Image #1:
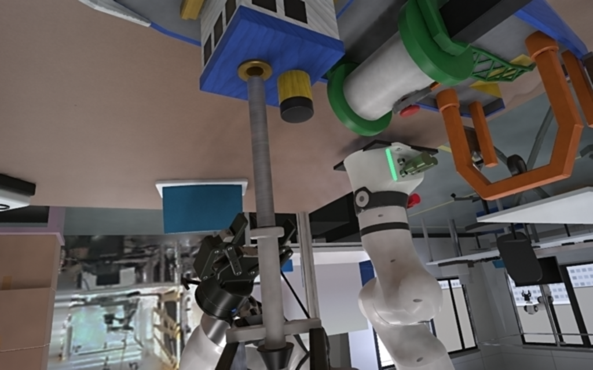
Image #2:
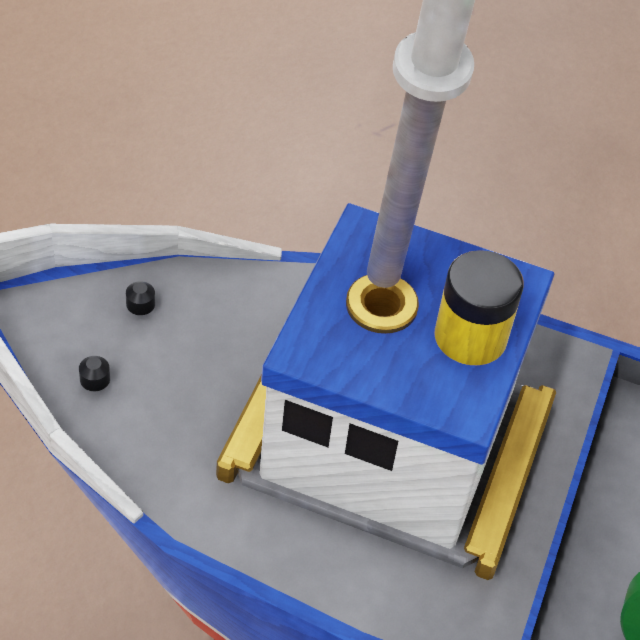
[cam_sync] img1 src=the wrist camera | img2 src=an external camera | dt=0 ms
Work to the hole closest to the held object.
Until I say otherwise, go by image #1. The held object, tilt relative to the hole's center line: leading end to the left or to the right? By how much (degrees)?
Left, 0.1°
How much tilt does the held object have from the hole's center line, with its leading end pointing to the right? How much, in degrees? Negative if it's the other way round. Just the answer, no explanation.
-0.1
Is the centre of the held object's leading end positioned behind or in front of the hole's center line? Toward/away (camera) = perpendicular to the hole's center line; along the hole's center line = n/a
In front
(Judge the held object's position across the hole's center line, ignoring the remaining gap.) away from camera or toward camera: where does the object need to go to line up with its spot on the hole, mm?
away from camera, 3.1 mm
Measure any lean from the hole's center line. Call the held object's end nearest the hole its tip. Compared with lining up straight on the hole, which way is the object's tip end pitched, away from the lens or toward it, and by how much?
Toward the lens, 7.5°
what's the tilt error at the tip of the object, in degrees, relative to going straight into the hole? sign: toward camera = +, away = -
+7.5°
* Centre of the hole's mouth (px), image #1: [255, 73]
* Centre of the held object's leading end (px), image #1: [255, 77]
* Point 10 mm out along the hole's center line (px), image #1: [256, 90]
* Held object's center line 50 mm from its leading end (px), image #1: [262, 179]
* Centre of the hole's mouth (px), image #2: [382, 299]
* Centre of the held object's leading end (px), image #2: [382, 277]
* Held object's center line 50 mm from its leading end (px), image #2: [414, 144]
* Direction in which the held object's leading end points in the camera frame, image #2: [-0.09, 0.51, 0.86]
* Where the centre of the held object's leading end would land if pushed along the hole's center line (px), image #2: [380, 289]
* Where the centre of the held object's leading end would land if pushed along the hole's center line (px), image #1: [254, 69]
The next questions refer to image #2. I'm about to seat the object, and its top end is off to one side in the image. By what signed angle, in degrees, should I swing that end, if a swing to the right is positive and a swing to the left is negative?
-2.0°
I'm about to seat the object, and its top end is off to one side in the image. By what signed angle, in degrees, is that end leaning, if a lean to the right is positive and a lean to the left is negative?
2.0°
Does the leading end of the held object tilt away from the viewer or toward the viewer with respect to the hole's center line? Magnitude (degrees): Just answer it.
Away, 7.2°
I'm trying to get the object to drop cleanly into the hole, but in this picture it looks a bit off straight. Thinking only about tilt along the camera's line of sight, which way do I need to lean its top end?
Away from the camera
